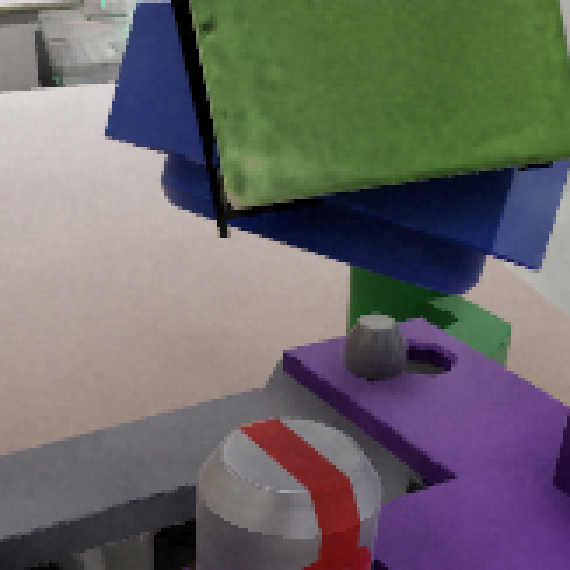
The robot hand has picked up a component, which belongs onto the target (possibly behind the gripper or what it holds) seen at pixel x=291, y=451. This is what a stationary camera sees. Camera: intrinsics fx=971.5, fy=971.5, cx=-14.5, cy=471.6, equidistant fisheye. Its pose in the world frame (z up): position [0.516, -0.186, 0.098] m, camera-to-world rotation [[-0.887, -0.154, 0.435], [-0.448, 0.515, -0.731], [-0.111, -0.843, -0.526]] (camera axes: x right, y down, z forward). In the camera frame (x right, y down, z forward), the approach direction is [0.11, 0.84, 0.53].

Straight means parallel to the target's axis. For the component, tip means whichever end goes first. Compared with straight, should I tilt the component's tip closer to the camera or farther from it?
Farther from the camera.
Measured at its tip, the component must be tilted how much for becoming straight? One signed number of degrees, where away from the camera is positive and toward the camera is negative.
+16°
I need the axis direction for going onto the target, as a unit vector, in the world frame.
[0.00, 0.00, -1.00]
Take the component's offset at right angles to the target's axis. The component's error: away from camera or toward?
Away from the camera.
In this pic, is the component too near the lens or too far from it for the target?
Too far
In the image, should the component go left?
Yes
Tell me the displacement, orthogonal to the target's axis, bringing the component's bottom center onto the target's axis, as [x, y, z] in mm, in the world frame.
[0.0, 8.2, 0.0]
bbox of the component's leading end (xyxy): [155, 198, 473, 300]
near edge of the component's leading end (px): [330, 260]
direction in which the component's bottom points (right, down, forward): [-0.22, 0.91, 0.36]
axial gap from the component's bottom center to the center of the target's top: 15.4 mm
